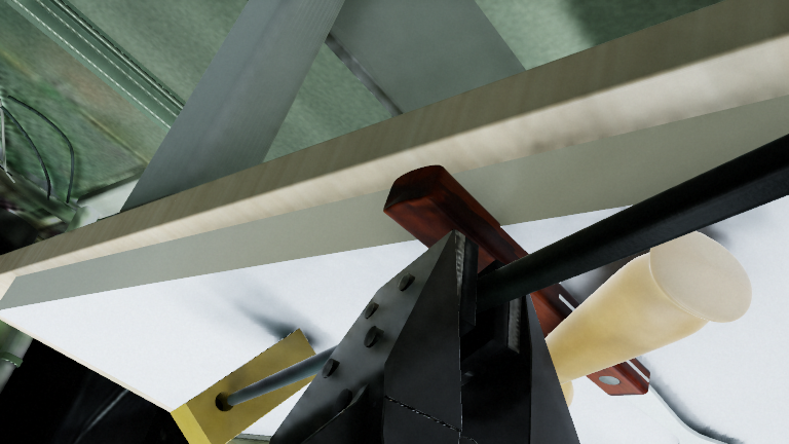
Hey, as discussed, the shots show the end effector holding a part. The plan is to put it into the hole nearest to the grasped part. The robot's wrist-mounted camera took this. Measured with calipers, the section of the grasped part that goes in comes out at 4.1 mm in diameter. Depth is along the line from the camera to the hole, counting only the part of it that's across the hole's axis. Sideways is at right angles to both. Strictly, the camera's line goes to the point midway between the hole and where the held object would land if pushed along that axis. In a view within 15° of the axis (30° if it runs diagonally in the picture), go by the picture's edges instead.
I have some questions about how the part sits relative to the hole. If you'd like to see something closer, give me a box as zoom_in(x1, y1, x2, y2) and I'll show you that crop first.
zoom_in(170, 334, 280, 444)
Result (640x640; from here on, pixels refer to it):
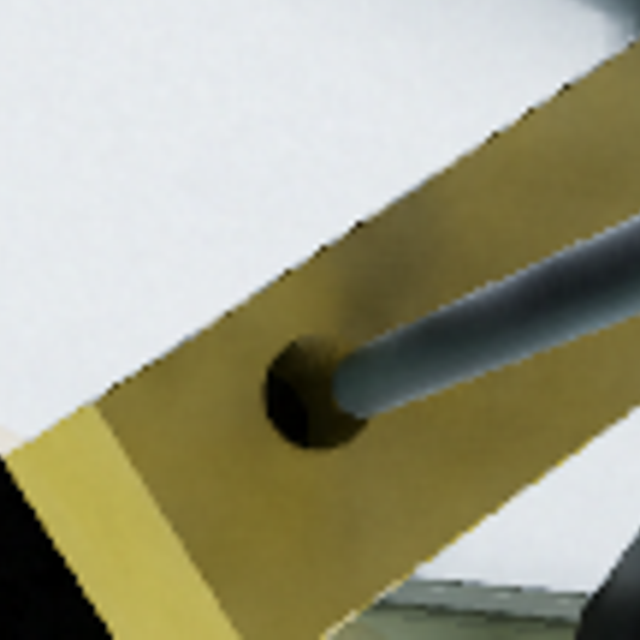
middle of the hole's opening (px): [320, 392]
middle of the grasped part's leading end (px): [357, 385]
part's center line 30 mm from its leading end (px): [562, 297]
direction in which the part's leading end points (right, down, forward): [-0.53, 0.34, 0.78]
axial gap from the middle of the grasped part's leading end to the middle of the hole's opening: 0 mm
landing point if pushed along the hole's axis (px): [357, 385]
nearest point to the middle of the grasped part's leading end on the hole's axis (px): [320, 391]

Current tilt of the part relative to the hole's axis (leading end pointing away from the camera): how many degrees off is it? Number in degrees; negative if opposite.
-4

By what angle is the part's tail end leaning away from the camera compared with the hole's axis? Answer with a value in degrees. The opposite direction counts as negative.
4

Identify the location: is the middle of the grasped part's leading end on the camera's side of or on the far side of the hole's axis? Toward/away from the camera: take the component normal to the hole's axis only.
far side
